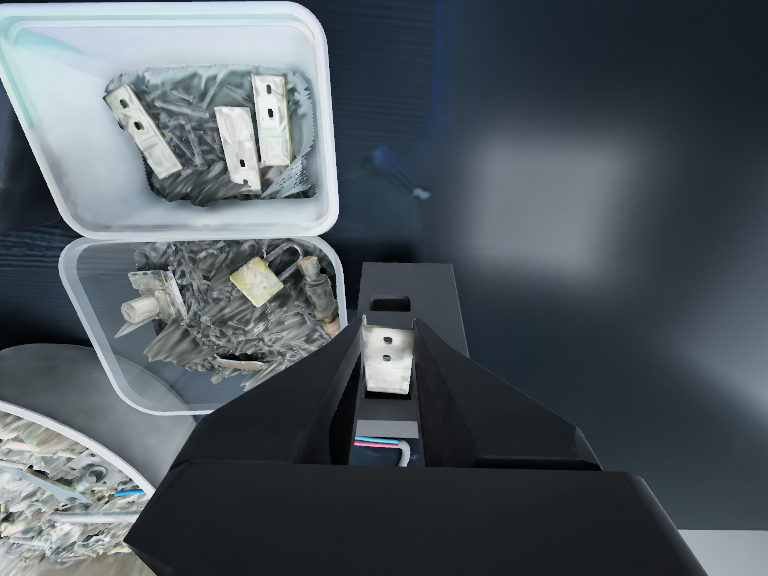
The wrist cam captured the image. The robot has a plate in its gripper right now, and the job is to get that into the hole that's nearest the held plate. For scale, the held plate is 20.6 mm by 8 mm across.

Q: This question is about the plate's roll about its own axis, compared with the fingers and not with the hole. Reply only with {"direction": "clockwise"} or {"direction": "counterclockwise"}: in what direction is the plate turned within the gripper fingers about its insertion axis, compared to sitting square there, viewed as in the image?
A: {"direction": "clockwise"}

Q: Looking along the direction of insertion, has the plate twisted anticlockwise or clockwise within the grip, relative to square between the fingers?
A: clockwise

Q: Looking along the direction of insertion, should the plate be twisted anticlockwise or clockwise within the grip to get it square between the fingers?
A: anticlockwise

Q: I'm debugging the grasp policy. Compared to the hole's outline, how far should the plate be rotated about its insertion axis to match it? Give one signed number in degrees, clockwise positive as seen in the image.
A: -3.7°

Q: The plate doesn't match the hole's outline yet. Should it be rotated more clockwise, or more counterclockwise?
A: It should be rotated more counterclockwise.

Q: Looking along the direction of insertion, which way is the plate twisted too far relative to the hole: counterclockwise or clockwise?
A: clockwise

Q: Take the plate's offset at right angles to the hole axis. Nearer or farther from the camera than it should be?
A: nearer

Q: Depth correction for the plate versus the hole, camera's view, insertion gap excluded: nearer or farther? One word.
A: farther

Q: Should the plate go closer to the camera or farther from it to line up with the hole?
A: Farther
